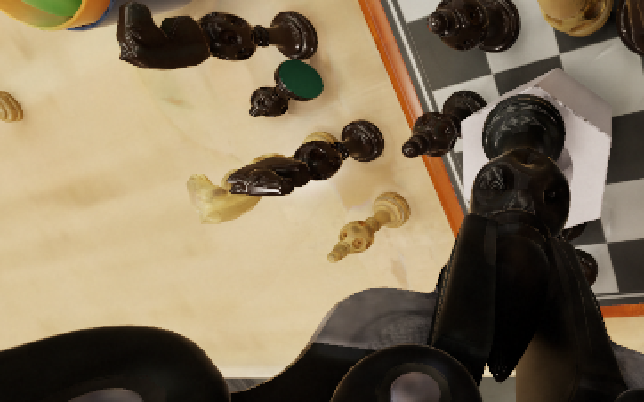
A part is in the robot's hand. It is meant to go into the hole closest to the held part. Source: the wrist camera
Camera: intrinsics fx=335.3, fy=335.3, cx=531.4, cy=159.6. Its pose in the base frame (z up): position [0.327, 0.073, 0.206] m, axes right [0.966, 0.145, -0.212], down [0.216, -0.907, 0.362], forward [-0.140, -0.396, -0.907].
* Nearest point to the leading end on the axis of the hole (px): (528, 175)
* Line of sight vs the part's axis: 23°
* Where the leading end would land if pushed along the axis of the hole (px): (527, 129)
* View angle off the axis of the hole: 26°
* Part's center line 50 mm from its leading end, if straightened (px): (478, 191)
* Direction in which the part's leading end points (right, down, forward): [0.01, -0.47, 0.89]
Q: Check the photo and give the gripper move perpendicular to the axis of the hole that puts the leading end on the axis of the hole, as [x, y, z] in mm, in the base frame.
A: [3.9, -17.3, 0.0]
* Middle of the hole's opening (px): (531, 170)
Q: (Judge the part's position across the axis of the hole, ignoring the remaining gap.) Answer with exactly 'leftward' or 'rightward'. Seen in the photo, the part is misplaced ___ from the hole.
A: leftward
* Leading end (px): (524, 133)
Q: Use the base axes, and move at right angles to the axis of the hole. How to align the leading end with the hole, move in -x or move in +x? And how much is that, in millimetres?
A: +x, 3.9 mm
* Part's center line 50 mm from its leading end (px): (518, 211)
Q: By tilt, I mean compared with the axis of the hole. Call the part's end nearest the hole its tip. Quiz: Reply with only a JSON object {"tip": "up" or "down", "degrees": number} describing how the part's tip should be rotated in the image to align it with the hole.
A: {"tip": "down", "degrees": 6}
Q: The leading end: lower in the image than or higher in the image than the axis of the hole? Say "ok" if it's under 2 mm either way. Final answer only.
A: Higher
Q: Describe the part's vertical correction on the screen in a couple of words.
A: Move it down
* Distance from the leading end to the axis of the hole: 17.7 mm
